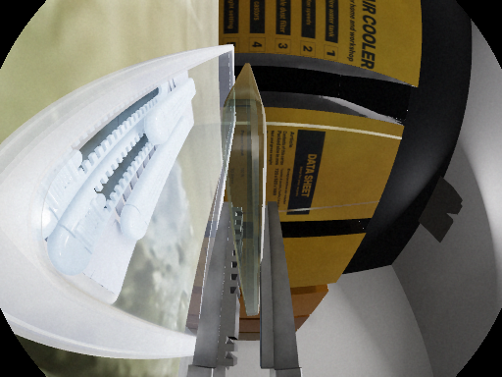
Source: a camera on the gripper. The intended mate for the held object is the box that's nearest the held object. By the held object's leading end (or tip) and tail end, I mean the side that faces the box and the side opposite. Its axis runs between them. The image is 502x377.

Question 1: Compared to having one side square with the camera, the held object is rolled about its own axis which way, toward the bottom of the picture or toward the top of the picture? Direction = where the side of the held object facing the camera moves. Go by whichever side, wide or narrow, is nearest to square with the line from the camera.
down
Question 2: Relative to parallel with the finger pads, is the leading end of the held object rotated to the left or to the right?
left
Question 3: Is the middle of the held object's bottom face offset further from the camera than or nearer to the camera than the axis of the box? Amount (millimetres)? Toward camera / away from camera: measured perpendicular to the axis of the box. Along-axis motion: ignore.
Can't tell exactly from this view: somewhere between 16 mm further and 38 mm further. I'd look again from closer, or from another side.
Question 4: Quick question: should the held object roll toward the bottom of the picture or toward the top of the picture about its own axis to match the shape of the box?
down
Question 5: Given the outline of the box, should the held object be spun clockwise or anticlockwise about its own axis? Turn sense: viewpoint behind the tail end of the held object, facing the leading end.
anticlockwise
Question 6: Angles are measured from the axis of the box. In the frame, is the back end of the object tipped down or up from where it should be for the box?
up
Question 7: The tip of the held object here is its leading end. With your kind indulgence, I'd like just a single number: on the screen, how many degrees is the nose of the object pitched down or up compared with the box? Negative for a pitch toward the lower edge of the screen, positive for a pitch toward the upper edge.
-2°
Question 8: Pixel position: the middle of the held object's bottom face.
[244, 129]
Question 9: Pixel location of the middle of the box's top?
[220, 124]
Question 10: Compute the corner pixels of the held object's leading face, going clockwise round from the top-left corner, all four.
[245, 63], [247, 130], [246, 318], [217, 112]
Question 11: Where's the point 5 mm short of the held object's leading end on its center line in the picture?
[250, 129]
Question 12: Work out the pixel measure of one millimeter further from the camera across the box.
0.2
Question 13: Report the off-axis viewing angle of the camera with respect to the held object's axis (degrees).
89°
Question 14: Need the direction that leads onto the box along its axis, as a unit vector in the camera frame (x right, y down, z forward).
[-1.00, -0.01, -0.01]
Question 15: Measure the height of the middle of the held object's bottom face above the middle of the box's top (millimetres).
18 mm
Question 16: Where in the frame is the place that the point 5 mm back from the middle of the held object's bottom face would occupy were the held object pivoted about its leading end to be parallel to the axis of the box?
[250, 129]
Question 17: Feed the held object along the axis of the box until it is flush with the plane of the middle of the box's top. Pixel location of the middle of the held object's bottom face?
[225, 129]
